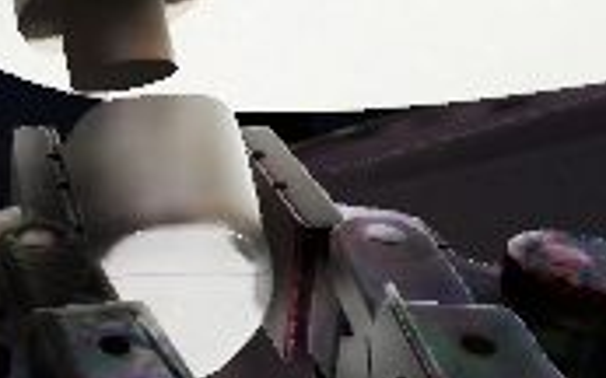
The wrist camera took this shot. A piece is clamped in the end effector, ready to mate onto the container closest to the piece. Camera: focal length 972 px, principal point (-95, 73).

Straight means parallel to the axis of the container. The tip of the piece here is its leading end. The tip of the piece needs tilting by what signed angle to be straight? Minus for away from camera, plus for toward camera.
+27°
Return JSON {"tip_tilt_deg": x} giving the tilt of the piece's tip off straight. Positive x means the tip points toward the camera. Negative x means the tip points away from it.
{"tip_tilt_deg": -27}
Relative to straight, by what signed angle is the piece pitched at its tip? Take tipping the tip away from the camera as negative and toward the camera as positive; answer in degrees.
-27°
